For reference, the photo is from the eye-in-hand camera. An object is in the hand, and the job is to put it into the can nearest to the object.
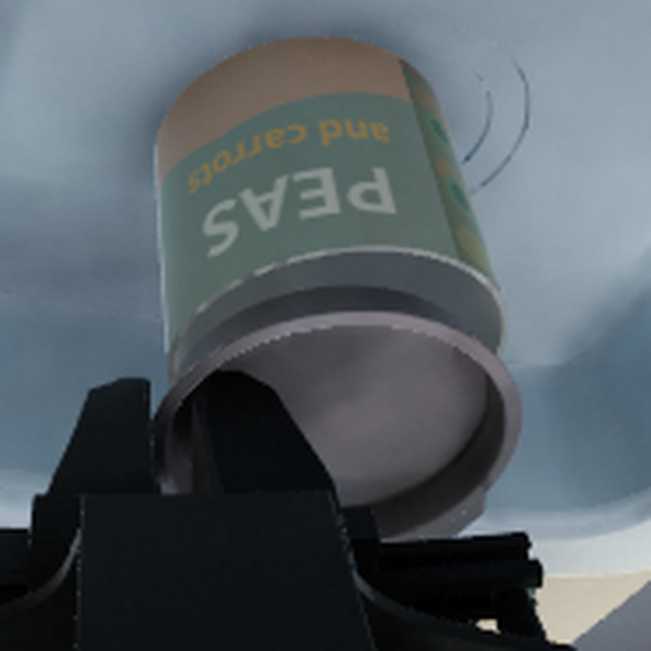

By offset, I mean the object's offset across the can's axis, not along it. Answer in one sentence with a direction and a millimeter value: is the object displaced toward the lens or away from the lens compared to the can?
It is displaced 5 mm away from the lens.
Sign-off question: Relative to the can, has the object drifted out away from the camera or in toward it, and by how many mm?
Out away from the camera, 5 mm
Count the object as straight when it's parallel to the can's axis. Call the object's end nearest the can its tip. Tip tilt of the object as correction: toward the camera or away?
As correction, the tip should be tilted 11° toward the camera.
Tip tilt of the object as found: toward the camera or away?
As found, the tip is tilted 11° away from the camera.
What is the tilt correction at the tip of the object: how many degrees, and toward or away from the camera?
11° toward the camera
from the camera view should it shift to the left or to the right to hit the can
to the right
